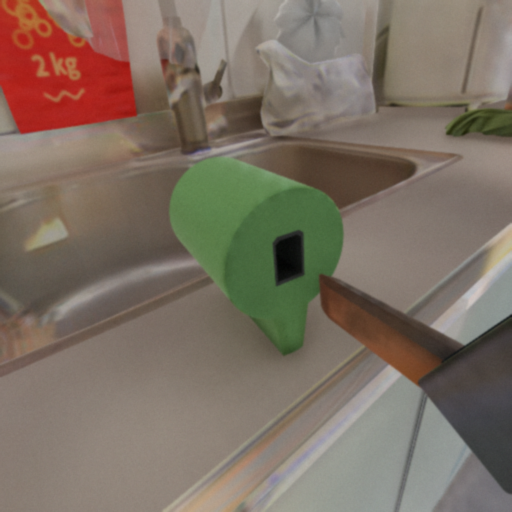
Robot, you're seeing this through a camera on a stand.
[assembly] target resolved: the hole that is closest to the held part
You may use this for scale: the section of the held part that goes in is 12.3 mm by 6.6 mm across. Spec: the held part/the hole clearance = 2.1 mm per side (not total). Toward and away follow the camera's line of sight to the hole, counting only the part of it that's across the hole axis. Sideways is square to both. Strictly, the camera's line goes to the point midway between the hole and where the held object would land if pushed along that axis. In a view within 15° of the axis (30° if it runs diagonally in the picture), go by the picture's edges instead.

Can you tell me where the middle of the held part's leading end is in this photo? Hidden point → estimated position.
[319, 288]

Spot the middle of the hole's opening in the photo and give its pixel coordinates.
[289, 258]

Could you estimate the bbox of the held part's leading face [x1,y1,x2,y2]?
[316, 271, 322, 305]

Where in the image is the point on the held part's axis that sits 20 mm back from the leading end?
[365, 318]

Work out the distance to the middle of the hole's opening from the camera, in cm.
11.8 cm

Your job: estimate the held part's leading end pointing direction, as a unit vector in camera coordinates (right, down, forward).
[-0.46, -0.31, 0.83]

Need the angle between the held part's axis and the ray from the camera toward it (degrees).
45.8

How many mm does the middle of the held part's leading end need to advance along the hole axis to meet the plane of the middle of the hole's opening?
18.3 mm

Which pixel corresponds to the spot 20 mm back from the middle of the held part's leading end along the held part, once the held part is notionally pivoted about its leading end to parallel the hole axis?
[366, 323]

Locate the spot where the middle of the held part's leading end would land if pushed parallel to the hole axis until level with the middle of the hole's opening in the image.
[287, 265]

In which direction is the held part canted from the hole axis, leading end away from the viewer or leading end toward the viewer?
away

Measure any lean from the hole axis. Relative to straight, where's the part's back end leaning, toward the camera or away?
It's leaning toward the camera.

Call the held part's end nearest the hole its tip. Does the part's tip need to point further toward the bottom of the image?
No

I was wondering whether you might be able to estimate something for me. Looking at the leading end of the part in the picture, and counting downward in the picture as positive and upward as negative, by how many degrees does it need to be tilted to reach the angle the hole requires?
-3.1°

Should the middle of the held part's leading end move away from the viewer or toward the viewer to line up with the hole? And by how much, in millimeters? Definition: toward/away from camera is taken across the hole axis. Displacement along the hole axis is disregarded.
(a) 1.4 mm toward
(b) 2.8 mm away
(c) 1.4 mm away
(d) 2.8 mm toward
a

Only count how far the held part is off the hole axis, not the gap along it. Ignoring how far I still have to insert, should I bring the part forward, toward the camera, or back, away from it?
I should bring it forward.
